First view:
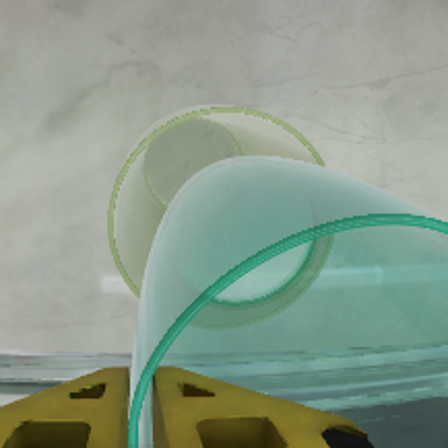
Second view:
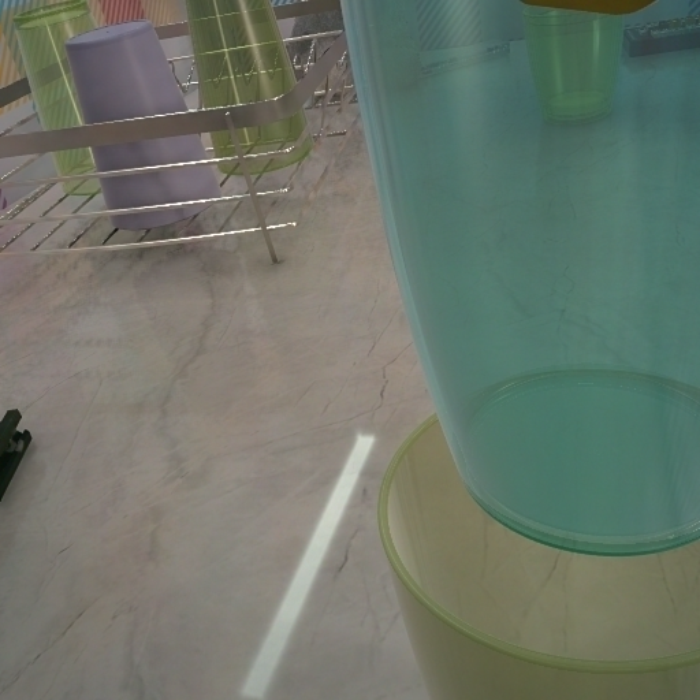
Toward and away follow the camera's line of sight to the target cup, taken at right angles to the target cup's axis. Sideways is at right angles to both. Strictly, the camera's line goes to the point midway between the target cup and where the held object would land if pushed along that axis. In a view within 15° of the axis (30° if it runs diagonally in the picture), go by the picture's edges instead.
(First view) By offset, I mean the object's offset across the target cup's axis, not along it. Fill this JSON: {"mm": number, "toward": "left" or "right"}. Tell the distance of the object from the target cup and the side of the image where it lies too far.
{"mm": 3, "toward": "right"}

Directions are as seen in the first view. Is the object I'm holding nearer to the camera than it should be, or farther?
It's farther than it should be.

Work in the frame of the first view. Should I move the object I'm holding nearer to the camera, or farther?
I should move it nearer.

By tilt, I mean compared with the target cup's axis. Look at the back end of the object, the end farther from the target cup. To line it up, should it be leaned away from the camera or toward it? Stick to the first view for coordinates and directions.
Toward it

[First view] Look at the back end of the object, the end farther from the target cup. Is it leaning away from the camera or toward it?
Away
